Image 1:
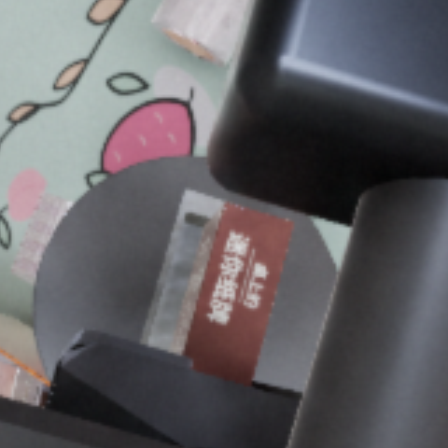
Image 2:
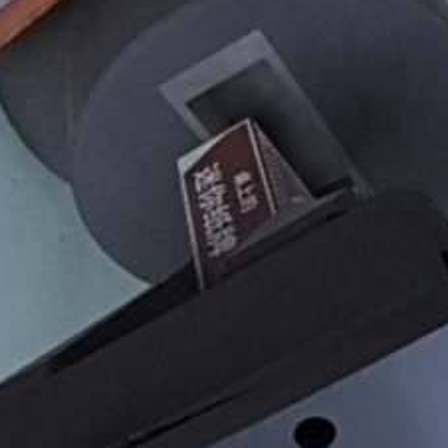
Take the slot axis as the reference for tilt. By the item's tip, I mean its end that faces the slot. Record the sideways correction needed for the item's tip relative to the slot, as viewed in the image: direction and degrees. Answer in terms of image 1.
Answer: Left, 2°
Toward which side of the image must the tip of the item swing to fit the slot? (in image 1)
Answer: Left
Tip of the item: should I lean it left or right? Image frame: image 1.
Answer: Left.
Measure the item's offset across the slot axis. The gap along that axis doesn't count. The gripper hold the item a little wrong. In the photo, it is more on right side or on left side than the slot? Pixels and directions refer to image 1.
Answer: Right side
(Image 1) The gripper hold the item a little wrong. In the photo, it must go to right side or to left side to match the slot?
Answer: Left side
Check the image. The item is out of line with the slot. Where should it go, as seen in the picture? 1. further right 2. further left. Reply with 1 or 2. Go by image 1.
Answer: 2
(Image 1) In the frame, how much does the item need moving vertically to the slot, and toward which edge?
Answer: 7 mm, toward the top edge
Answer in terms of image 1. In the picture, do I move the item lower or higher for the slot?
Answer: Move it higher in the picture.
